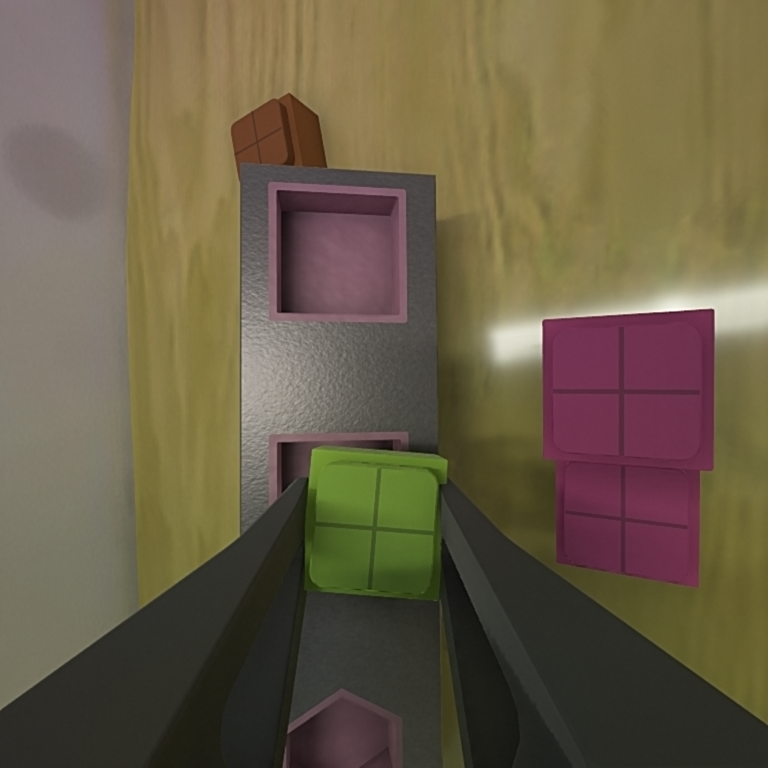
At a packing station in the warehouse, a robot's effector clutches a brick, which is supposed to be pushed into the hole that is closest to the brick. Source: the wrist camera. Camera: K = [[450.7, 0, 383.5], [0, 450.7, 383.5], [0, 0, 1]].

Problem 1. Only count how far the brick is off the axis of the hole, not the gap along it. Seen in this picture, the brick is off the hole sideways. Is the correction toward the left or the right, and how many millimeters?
Toward the left, 9.1 mm
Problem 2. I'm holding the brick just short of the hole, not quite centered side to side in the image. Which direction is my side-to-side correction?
Leftward.
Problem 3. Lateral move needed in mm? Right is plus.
-9.1 mm
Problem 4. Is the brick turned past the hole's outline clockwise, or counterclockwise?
clockwise
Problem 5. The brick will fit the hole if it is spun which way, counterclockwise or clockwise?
counterclockwise
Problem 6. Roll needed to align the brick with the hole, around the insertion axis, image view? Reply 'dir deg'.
ccw 5
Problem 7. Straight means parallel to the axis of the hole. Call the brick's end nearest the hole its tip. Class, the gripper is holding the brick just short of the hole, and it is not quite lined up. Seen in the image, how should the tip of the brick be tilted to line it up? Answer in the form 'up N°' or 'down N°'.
up 4°
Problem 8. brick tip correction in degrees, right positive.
-7
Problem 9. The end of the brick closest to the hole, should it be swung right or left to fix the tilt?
It should be swung left.
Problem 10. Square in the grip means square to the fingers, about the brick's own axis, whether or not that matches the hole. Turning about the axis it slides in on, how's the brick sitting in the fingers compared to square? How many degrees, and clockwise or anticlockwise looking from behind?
5 degrees clockwise
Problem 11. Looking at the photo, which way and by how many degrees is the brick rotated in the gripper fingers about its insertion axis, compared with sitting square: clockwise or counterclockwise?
clockwise, 5°
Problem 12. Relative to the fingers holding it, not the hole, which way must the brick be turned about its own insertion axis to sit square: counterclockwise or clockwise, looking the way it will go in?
Counterclockwise
